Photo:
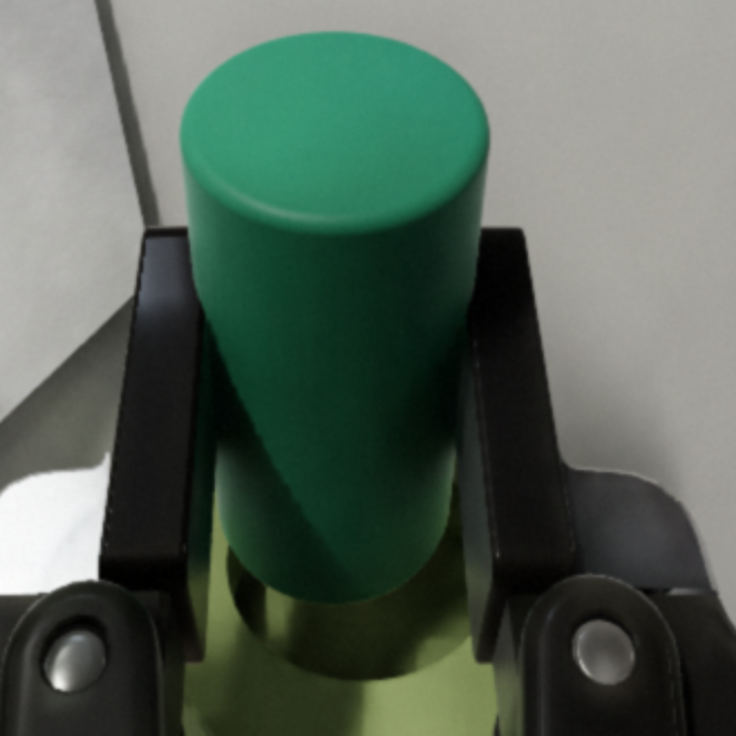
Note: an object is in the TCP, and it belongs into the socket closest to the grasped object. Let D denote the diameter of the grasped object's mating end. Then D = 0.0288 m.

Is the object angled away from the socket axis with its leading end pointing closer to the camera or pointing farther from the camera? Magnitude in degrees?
farther, 8°
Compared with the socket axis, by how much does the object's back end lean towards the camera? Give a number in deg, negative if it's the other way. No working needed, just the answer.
8
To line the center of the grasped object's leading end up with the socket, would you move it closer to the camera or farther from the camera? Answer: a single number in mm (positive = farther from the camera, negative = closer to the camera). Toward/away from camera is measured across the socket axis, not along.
-4.6
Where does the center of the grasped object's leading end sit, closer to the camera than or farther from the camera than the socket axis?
farther
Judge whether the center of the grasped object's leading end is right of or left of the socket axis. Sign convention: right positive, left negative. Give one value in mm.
-3.4
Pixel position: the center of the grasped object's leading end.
[333, 497]
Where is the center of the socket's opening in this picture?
[361, 553]
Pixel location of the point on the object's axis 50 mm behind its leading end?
[334, 205]
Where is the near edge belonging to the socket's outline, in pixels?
[364, 681]
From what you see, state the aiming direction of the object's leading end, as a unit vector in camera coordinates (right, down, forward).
[-0.01, 0.79, 0.61]
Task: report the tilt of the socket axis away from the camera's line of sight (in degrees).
39°
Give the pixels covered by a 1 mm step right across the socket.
8.1
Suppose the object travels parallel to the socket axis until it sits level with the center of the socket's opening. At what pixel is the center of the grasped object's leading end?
[334, 523]
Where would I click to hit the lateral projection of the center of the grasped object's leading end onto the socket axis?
[361, 527]
